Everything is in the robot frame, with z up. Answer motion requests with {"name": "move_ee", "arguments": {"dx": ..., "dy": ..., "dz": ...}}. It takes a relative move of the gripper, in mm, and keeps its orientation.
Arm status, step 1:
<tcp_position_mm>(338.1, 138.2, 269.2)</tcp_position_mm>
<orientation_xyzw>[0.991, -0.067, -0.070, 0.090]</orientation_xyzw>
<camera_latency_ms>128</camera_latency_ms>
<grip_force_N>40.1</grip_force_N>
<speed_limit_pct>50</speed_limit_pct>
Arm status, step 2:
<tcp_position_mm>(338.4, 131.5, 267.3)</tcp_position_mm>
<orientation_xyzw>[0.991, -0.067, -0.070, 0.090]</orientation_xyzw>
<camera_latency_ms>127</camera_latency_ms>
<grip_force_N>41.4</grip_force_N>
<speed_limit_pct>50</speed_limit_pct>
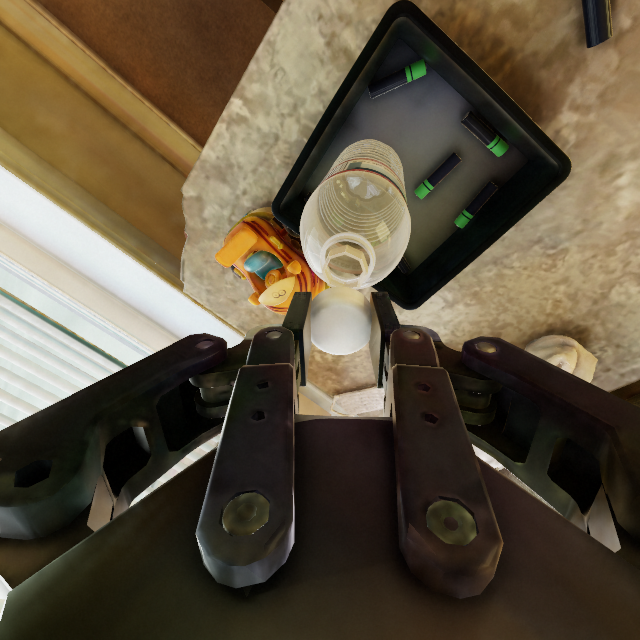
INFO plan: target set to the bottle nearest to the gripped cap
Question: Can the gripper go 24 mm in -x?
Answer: {"name": "move_ee", "arguments": {"dx": -24.0, "dy": 0.0, "dz": 0.0}}
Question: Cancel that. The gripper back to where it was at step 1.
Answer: {"name": "move_ee", "arguments": {"dx": -0.3, "dy": 6.7, "dz": 1.9}}
